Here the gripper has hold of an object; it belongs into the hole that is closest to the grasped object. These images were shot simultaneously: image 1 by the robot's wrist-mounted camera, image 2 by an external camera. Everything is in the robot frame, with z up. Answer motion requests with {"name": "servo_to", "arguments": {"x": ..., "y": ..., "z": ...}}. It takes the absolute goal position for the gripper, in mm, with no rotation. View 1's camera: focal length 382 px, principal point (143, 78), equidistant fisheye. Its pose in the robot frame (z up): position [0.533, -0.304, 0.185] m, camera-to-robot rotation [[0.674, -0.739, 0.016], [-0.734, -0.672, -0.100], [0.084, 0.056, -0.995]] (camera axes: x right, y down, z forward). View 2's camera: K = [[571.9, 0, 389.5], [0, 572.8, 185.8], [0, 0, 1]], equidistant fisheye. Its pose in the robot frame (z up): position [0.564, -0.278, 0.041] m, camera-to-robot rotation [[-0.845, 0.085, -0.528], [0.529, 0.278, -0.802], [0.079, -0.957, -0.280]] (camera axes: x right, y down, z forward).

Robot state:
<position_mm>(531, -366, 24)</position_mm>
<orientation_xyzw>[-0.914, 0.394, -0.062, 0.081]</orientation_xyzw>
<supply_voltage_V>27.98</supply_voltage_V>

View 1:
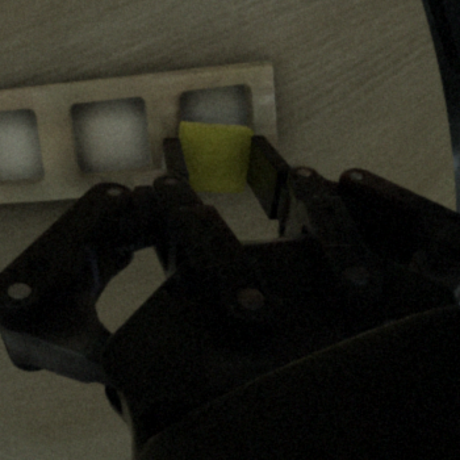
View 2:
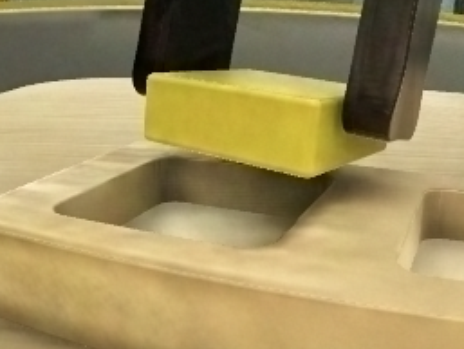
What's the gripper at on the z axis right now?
24
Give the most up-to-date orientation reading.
[-0.914, 0.394, -0.062, 0.081]
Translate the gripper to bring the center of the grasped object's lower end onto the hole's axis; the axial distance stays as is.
{"name": "servo_to", "arguments": {"x": 544, "y": -361, "z": 24}}
